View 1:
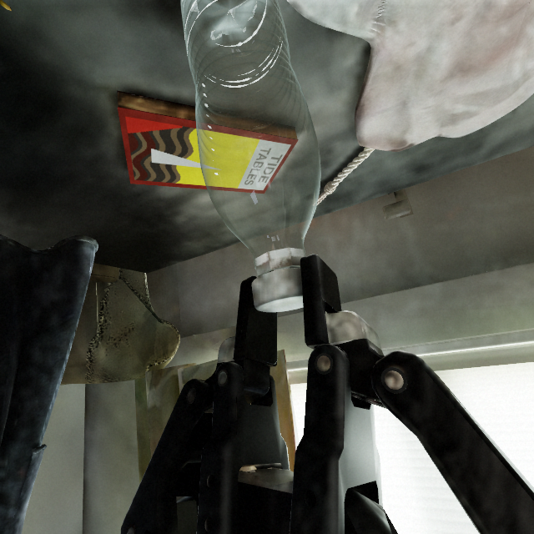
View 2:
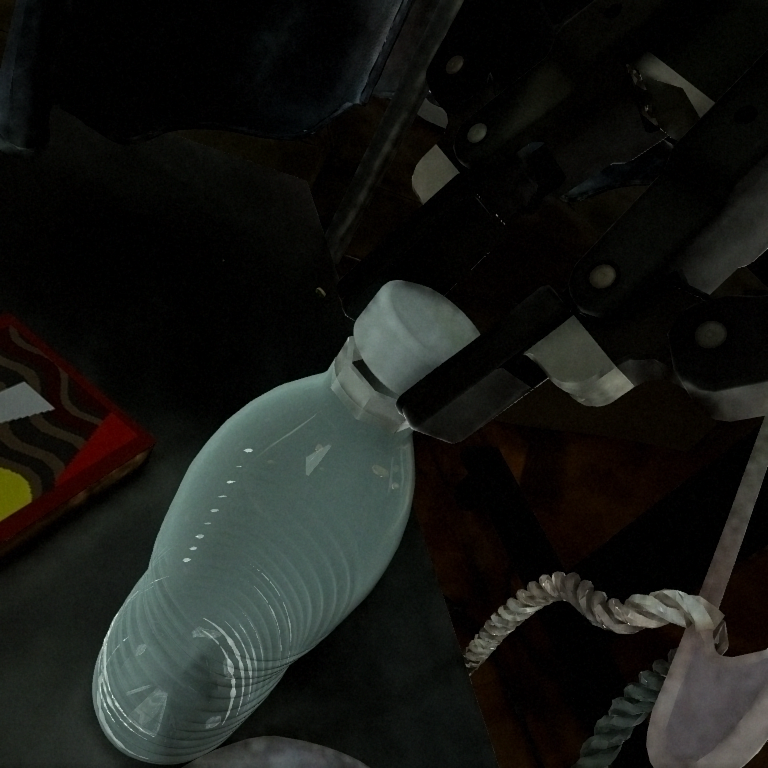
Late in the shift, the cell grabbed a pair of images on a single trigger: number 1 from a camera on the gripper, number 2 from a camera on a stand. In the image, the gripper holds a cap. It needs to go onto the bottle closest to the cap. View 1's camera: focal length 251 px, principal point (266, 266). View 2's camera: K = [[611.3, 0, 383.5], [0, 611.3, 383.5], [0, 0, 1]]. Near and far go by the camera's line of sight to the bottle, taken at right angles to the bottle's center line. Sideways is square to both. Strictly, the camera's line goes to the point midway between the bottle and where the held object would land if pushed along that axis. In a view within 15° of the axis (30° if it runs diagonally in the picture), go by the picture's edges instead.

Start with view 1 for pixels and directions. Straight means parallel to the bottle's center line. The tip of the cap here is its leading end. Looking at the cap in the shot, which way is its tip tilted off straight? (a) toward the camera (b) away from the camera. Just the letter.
b

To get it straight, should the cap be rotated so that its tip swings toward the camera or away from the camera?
Toward the camera

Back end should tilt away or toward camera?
away

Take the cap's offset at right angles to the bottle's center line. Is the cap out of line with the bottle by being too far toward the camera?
Yes

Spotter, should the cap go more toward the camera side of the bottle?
No

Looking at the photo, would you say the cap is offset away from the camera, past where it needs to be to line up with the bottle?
No
